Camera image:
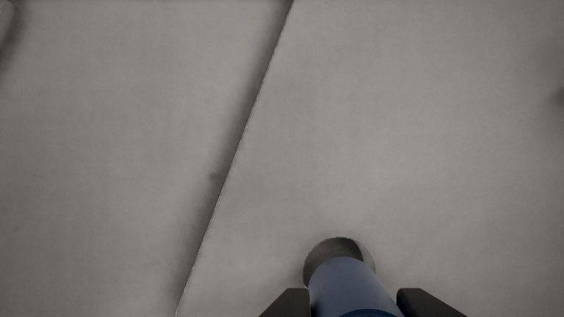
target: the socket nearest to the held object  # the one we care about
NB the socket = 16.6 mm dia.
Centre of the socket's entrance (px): (339, 273)
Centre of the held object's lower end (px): (343, 292)
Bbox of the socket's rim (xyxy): [303, 237, 375, 310]
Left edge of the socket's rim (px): (302, 273)
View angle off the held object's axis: 12 degrees
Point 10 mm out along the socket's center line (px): (346, 281)
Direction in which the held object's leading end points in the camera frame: [0.04, 0.03, 1.00]
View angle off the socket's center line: 12 degrees
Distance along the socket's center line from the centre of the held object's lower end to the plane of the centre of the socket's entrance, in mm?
Unclear from nearly end-on: about 0 to 8 mm. A side view would help.
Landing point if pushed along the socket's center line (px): (340, 288)
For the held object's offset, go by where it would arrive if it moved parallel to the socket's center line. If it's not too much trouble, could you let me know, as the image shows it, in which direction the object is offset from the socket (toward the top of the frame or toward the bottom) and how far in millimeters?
Toward the bottom of the frame, 3.4 mm
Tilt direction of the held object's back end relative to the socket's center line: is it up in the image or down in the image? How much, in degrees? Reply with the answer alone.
Down, 1 degree
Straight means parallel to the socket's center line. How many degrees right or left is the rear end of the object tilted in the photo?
5° left.
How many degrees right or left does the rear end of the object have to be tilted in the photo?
5° right.
